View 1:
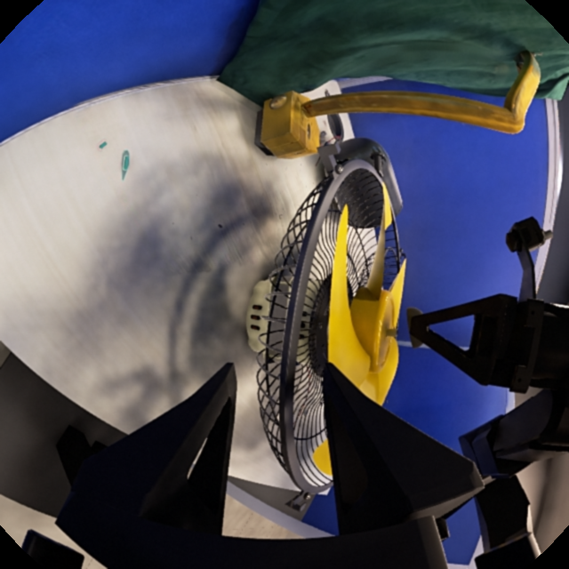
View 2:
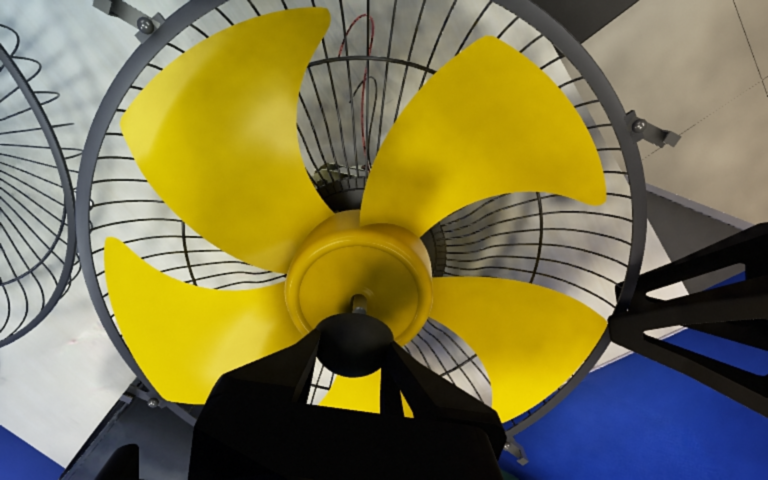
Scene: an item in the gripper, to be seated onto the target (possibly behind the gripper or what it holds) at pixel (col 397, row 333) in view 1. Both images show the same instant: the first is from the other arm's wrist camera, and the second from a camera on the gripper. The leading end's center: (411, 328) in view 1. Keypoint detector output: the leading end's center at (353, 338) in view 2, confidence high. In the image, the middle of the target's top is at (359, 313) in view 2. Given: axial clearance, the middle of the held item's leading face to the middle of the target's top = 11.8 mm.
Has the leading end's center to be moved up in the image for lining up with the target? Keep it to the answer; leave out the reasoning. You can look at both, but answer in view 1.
no
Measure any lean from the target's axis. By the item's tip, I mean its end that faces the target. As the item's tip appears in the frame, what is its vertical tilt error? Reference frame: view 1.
Tip tilted down
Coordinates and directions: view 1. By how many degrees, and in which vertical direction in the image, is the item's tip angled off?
16° down
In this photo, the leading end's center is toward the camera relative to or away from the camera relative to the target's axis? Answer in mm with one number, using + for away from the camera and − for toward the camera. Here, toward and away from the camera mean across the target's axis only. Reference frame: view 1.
0.6
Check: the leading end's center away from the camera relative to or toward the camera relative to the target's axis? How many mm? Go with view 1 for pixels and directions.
away, 0.6 mm
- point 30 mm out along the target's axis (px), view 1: (429, 337)
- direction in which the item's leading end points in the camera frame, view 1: [-0.81, 0.23, 0.54]
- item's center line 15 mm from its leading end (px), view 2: (350, 368)
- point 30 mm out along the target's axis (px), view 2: (355, 355)
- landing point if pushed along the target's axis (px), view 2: (355, 323)
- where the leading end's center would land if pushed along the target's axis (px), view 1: (398, 326)
